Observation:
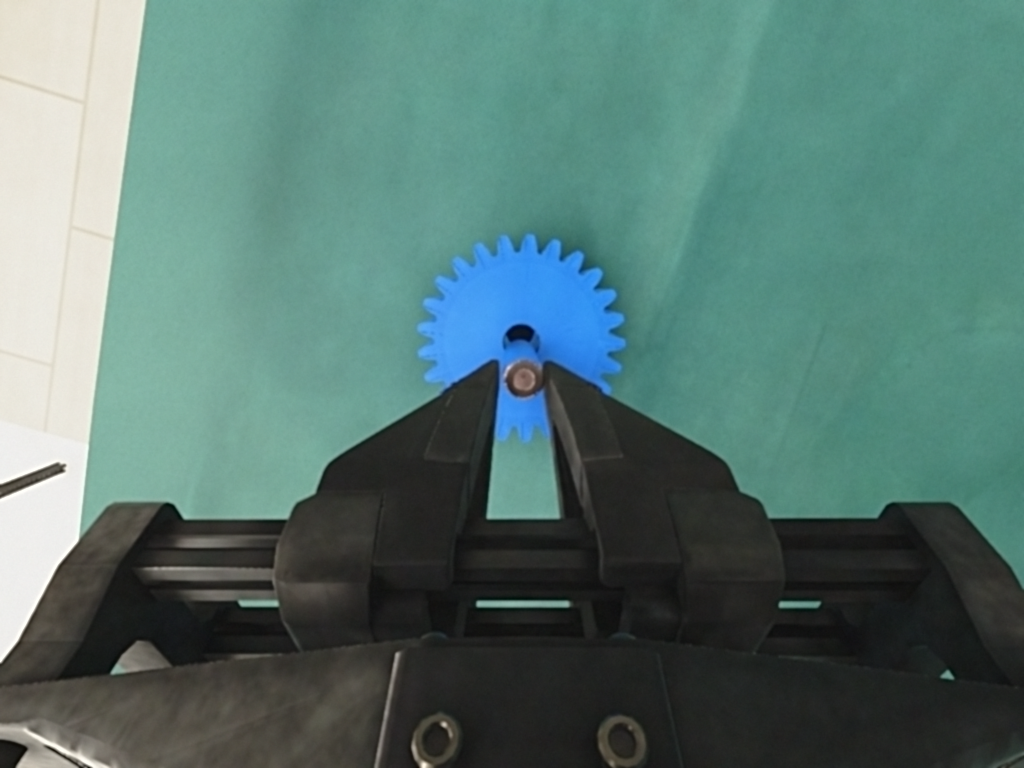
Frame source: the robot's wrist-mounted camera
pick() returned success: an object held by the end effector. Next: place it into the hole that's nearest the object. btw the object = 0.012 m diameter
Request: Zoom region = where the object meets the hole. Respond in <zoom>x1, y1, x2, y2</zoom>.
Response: <zoom>470, 310, 570, 410</zoom>
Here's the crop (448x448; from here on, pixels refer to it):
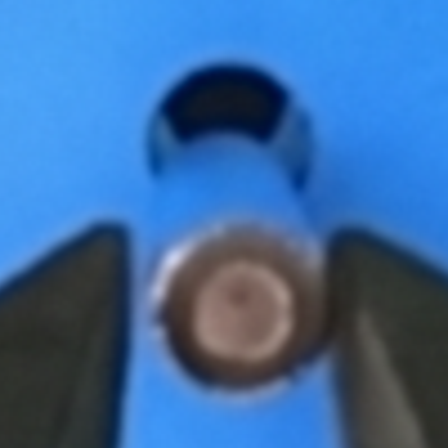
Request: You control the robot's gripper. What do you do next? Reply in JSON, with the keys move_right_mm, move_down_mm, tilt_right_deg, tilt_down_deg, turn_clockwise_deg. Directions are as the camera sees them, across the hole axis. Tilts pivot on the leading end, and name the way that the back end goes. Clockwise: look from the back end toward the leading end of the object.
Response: {"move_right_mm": 0.7, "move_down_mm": -4.7, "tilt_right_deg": -1, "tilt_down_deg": 0, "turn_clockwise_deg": 0}
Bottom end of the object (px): (222, 201)
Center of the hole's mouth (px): (230, 144)
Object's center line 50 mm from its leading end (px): (241, 312)
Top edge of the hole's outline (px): (230, 65)
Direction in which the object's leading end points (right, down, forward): [-0.01, -0.20, 0.98]
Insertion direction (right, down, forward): [0.00, -0.19, 0.98]
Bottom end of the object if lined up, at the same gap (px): (231, 146)
